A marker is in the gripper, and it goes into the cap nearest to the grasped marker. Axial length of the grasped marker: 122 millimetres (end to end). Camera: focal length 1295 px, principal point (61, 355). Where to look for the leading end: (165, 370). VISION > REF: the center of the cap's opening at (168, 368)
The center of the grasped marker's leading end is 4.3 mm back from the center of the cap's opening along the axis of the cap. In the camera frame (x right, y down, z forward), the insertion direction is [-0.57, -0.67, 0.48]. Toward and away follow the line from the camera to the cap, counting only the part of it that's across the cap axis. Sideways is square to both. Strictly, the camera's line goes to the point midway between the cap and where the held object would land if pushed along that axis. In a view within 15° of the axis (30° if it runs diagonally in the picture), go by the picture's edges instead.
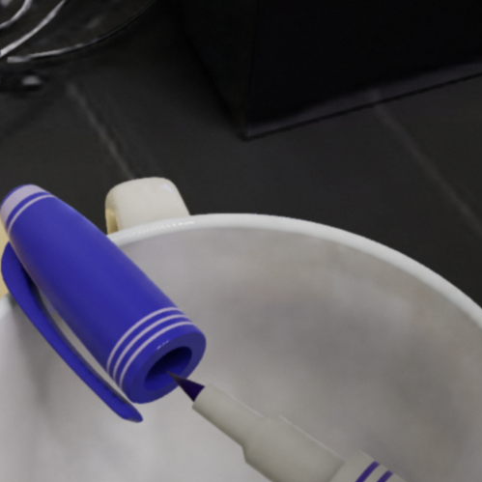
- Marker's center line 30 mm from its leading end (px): (306, 470)
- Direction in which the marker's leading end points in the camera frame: [-0.76, -0.56, 0.33]
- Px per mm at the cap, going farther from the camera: 2.3
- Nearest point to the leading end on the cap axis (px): (182, 384)
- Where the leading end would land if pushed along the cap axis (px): (150, 353)
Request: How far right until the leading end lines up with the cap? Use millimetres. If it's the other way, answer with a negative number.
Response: 1
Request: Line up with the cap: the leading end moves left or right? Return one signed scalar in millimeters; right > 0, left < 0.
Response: 1
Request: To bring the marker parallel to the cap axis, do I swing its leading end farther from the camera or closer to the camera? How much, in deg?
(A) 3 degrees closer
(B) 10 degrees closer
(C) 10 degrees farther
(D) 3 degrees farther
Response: C
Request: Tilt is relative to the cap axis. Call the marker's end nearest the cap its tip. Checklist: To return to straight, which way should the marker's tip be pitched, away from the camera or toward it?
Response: The tip should be pitched 10° away from the camera.
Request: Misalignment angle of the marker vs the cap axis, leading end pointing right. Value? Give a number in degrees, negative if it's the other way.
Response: -12
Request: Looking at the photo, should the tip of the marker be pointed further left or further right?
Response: It should be pointed further right.
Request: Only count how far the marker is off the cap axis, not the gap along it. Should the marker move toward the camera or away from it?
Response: away
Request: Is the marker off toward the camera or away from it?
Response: toward
